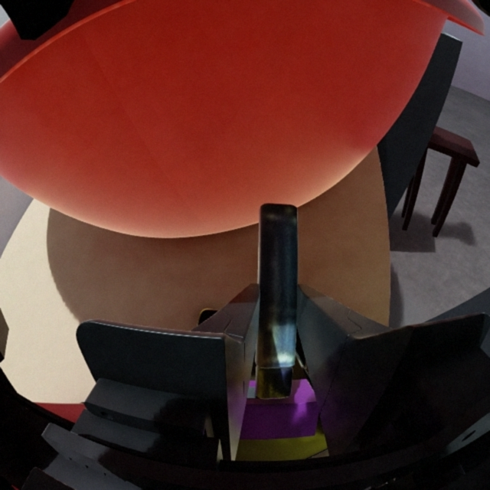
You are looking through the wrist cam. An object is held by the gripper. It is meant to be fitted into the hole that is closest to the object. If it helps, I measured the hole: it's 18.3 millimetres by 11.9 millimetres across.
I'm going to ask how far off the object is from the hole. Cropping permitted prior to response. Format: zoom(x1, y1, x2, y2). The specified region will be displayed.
zoom(210, 250, 380, 420)
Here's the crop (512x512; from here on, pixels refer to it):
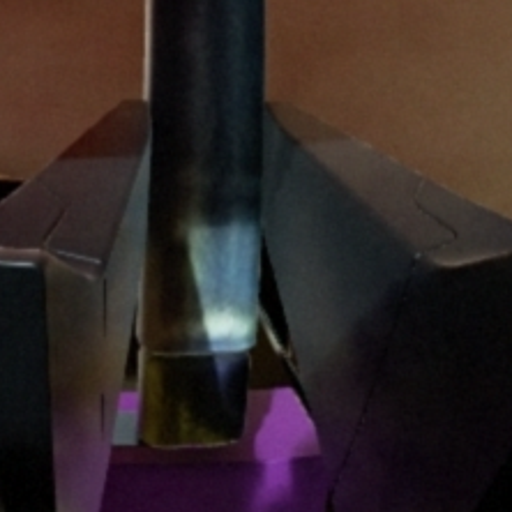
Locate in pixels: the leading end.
(189, 436)
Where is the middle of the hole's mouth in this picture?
(147, 428)
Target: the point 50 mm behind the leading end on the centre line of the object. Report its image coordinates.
(203, 126)
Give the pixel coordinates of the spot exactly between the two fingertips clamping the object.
(193, 133)
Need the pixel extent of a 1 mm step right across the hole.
5.9
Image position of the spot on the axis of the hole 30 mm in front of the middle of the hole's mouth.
(153, 267)
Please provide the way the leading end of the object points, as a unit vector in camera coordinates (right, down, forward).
[-0.03, 0.99, -0.16]
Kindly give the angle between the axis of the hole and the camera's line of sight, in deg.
62°
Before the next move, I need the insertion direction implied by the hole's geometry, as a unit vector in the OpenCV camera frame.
[-0.02, 0.99, -0.12]
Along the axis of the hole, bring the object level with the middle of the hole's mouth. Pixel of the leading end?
(188, 457)
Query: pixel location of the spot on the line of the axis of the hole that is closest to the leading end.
(148, 408)
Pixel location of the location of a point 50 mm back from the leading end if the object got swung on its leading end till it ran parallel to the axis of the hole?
(204, 127)
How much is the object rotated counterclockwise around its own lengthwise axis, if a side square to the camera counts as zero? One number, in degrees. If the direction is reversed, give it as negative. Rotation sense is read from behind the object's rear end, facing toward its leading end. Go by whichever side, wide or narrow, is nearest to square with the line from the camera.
11
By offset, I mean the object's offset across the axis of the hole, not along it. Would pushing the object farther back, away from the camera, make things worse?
No
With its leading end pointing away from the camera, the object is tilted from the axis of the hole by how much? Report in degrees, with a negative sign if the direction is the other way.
-3
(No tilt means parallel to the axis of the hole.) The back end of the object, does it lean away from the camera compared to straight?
Yes
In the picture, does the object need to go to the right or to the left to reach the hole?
It needs to go to the left.
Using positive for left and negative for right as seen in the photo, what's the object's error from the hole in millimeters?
-7.0 mm
